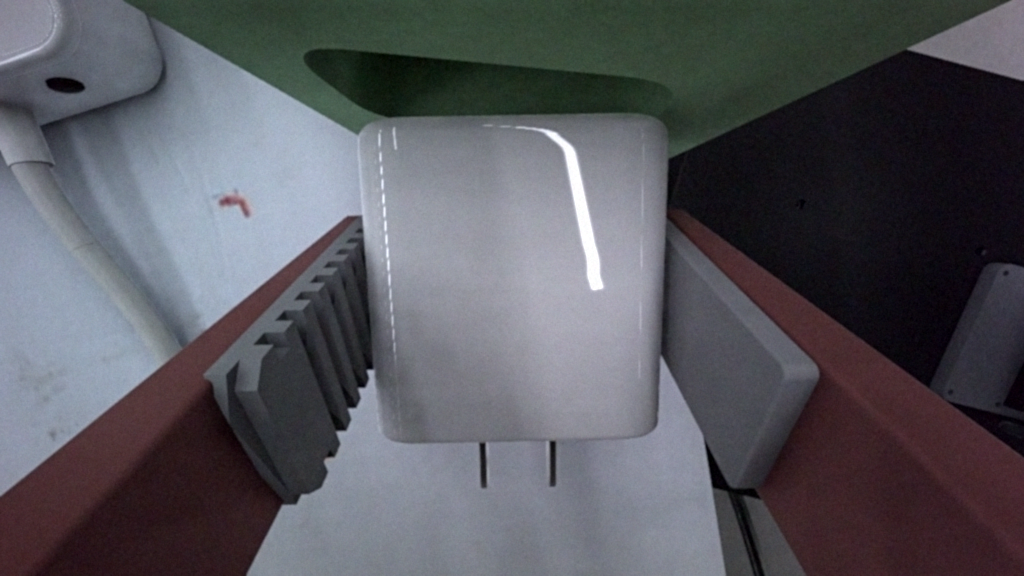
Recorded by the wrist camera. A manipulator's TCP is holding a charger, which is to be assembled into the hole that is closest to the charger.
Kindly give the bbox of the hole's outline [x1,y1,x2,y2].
[304, 49, 673, 138]
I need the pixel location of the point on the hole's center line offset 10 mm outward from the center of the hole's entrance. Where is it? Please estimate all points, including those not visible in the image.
(488, 168)
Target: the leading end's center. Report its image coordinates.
(512, 136)
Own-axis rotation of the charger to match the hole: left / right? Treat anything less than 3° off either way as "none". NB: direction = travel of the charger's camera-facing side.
none
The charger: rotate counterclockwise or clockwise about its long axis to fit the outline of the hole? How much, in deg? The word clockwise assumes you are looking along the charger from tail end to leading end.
1° counterclockwise
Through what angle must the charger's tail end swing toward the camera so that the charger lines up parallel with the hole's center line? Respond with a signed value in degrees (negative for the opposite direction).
-2
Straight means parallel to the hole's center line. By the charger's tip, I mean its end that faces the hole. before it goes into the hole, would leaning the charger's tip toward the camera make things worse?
no
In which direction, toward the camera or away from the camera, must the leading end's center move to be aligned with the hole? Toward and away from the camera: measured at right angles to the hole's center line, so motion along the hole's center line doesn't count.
Toward
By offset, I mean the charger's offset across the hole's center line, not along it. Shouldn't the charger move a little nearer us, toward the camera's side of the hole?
Yes
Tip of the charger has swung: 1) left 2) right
1
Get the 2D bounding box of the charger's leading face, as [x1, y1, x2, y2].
[341, 106, 684, 155]
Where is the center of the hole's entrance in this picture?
(493, 105)
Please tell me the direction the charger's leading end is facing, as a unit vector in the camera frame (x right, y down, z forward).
[-0.02, -0.99, -0.14]
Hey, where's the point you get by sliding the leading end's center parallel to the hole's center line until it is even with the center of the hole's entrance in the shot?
(514, 112)
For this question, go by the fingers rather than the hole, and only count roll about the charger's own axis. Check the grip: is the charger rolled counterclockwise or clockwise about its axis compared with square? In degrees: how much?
0°
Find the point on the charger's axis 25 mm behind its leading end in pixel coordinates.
(515, 280)
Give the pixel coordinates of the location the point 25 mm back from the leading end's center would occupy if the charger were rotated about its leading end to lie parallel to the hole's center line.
(499, 279)
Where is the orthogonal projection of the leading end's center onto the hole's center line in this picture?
(491, 129)
